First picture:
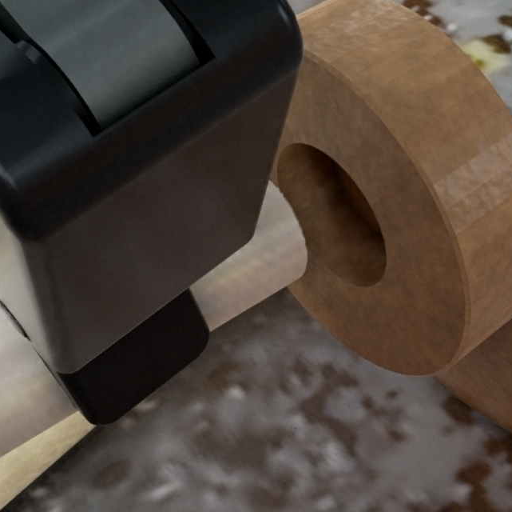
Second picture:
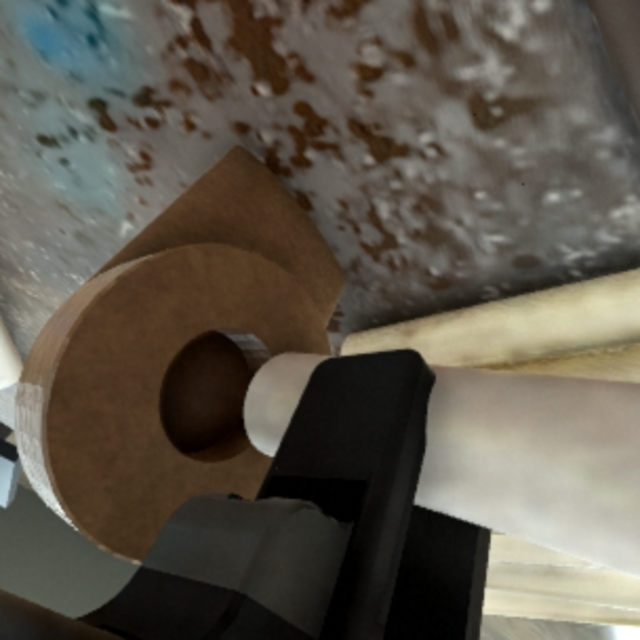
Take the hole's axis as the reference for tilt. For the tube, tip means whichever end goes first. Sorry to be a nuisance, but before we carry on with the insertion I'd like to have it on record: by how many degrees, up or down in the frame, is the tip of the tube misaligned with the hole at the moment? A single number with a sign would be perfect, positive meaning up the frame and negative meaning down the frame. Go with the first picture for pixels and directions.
-3°
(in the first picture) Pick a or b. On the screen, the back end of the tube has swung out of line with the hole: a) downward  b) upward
b
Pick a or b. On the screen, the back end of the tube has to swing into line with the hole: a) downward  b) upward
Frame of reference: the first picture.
a
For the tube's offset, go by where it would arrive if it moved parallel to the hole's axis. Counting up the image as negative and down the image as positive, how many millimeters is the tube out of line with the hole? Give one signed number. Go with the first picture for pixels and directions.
-4.8 mm
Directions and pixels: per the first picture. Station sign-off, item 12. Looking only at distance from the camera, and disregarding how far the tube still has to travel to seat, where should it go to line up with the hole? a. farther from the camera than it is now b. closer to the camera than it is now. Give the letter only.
b
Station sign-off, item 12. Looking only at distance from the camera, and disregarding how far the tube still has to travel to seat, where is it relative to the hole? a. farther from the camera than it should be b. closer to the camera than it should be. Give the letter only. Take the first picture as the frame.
a
